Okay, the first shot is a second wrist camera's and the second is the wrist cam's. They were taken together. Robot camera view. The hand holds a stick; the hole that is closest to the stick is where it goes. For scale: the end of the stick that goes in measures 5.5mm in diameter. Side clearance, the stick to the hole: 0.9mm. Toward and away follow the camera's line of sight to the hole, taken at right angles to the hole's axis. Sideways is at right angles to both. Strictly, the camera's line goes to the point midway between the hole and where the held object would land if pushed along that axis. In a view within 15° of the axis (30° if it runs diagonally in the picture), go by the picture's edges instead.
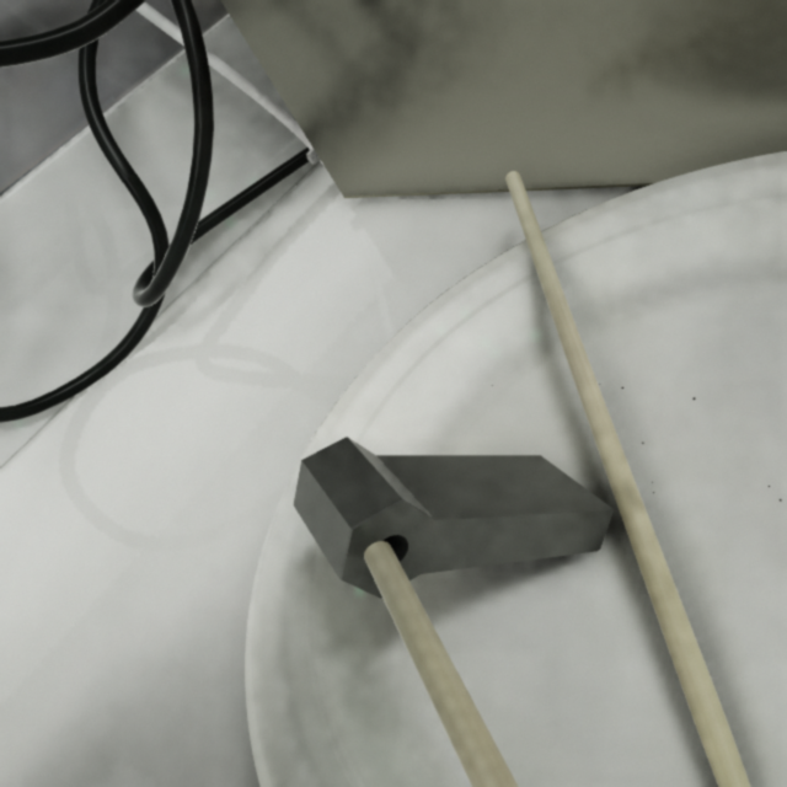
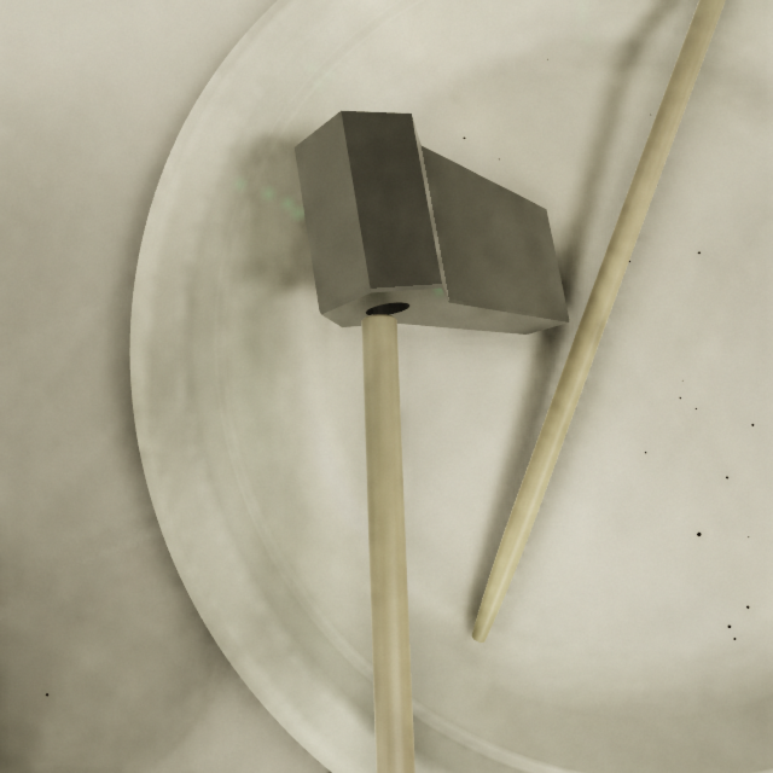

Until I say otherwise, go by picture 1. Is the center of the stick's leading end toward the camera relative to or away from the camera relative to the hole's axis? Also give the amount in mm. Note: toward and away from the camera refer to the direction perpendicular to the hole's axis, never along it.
4.8 mm toward
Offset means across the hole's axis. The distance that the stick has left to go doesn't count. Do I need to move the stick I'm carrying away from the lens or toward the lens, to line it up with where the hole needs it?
I need to move it away from the lens.
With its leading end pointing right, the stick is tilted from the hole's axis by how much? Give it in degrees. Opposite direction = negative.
7.2
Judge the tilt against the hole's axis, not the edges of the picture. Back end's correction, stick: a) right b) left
a
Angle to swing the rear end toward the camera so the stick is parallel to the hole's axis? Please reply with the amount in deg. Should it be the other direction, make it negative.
0.8
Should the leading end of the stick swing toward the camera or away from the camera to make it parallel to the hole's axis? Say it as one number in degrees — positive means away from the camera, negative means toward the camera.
0.8
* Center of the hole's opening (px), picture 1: (391, 551)
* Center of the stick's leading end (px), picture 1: (376, 551)
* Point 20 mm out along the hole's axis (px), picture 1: (442, 616)
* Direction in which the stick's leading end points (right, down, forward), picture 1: [-0.34, -0.46, 0.82]
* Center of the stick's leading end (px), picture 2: (379, 317)
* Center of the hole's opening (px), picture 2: (387, 309)
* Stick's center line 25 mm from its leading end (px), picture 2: (384, 481)
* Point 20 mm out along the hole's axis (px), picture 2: (407, 429)
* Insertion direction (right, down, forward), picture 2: [-0.16, -0.98, 0.11]
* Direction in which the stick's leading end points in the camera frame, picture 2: [-0.04, -0.99, 0.11]
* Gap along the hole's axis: 2.4 mm
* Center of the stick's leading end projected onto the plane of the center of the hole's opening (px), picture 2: (376, 303)
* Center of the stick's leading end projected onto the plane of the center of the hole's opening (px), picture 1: (371, 544)
